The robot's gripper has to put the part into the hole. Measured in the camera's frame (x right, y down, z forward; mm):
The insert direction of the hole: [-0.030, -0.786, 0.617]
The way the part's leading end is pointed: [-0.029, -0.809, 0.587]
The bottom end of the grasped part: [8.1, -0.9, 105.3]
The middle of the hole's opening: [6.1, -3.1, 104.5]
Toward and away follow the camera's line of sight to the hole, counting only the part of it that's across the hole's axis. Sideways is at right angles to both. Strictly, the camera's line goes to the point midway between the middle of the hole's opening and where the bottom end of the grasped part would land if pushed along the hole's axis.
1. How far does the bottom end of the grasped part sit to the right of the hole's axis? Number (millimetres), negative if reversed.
1.8
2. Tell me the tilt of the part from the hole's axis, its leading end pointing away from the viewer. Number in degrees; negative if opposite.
-2
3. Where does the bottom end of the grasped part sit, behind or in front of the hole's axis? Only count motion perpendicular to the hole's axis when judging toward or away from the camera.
behind
